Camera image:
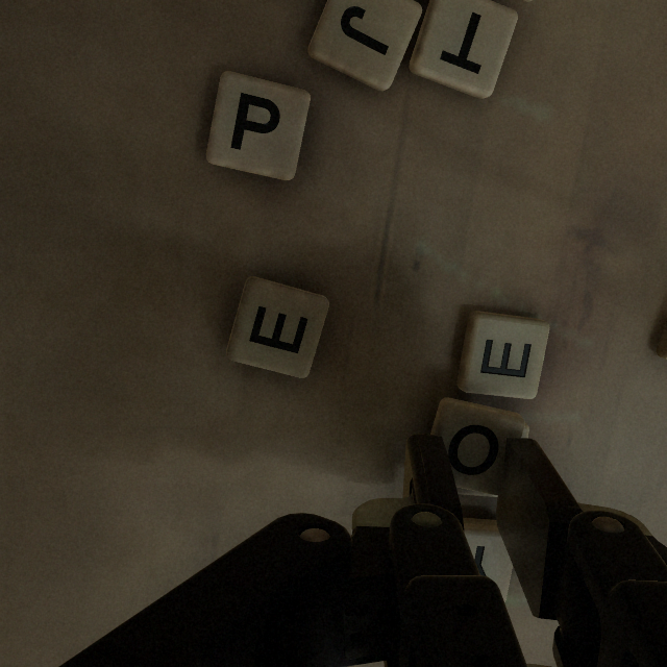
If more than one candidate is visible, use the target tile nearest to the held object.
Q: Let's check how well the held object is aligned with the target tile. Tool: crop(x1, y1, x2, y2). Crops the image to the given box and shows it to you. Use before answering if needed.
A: crop(340, 280, 580, 520)
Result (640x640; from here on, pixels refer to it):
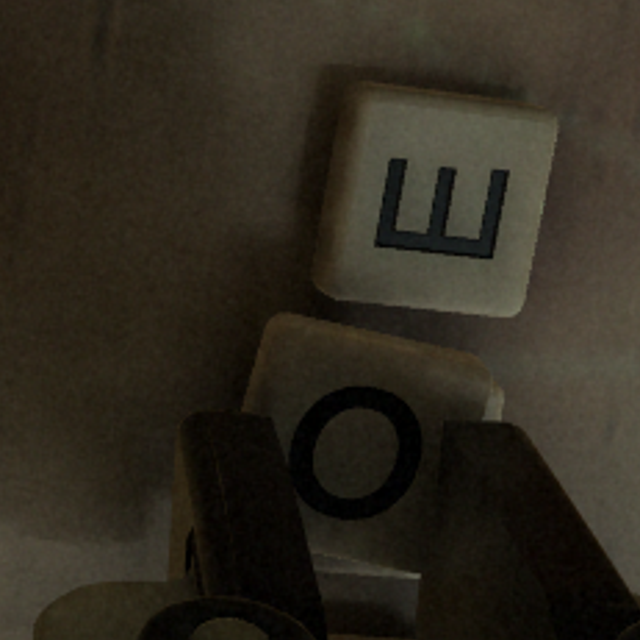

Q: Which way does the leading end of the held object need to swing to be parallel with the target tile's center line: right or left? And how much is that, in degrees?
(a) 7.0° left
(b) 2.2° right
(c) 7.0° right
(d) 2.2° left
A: a

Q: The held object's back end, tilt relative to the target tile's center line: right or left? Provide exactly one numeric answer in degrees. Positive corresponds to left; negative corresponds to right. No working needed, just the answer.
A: 7.0
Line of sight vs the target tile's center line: 28.6°
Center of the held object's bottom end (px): (347, 435)
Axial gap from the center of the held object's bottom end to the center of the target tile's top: 7.1 mm

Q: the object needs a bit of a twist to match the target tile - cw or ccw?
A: ccw

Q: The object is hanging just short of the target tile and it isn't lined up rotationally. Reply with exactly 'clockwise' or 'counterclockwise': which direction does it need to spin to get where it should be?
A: counterclockwise

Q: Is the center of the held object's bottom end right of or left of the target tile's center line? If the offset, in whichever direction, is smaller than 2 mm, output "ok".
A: Left

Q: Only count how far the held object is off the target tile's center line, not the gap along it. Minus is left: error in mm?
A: -6.9 mm
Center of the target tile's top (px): (392, 478)
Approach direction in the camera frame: [-0.16, -0.18, 0.97]
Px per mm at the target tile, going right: 10.8
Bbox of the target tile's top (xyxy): [272, 365, 511, 587]

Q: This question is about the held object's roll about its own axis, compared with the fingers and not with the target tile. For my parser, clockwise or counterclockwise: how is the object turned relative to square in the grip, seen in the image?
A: clockwise

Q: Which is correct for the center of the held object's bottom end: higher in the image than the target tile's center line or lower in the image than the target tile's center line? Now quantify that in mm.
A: 6.8 mm higher

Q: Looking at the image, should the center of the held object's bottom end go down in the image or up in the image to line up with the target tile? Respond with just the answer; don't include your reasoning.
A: Down

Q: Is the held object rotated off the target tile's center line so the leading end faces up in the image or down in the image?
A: Up

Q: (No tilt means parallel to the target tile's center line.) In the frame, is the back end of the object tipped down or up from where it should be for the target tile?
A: down
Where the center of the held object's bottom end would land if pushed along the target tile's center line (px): (320, 409)
